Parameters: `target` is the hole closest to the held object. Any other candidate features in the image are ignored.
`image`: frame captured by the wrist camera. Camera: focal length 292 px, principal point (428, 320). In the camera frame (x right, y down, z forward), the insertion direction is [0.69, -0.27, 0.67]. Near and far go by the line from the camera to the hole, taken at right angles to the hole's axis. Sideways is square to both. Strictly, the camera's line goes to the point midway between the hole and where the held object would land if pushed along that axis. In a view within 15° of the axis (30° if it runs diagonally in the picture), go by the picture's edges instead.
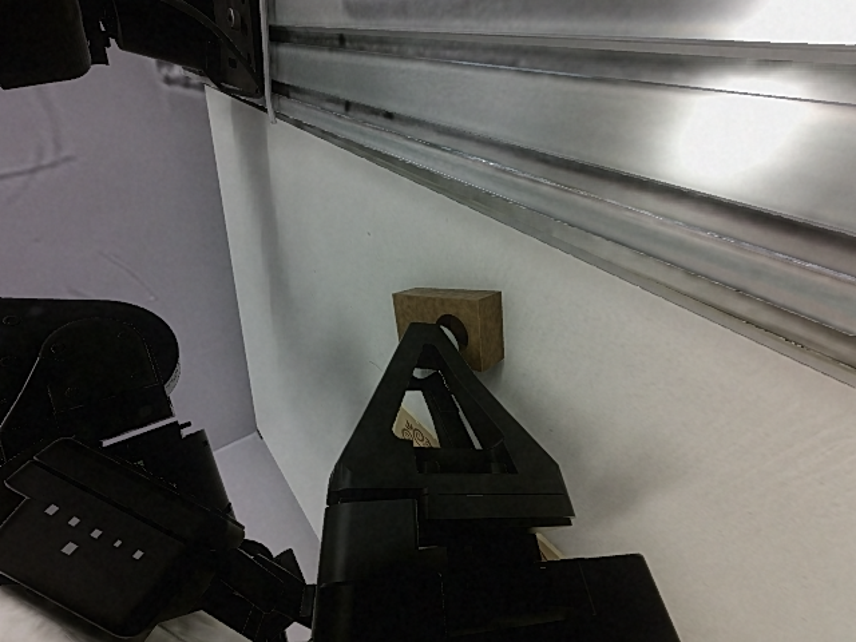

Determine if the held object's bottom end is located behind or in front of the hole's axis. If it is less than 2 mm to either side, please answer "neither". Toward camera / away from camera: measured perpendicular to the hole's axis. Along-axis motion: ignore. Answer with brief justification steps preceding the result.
Leading end at (444, 343), hole at (450, 334)
Gap along the axis ≈ 2.4 mm
Pushed straight in, it lands at (447, 342)
Its miss has a component of 6.0 px away from the viewer
Scale that way ≈ 1.38 px/mm
Offset = 6.0 / 1.38 = 4.3 mm
=> Behind
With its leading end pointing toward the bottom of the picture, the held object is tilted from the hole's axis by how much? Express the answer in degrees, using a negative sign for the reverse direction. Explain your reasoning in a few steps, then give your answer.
Leading end at (444, 343)
10 mm back along its center line: (430, 351)
If it were straight, that would be at (431, 350)
The difference has a component of 0.7 px toward the bottom of the picture
At about 2.05 px/mm, that's 0.7 / 2.05 = 0.3 mm
Its tail end leans asin(0.3 / 10) = 2° that way, so its leading end points toward the top of the picture
=> -2
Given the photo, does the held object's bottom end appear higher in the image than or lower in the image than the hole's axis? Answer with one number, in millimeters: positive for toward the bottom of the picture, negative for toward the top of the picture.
2.8
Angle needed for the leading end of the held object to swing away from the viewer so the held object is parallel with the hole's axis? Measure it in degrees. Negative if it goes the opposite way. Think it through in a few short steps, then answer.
If it were straight, the held object would be seen about 47° from end-on
It's seen about 54° from end-on
Its tail end leans 54 - 47 = 7° away from the viewer, so its leading end points toward the viewer
=> 7
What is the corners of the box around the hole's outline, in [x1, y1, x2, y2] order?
[435, 313, 468, 354]
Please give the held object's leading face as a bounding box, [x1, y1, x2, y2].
[431, 325, 459, 361]
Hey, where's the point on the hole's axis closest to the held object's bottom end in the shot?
(447, 336)
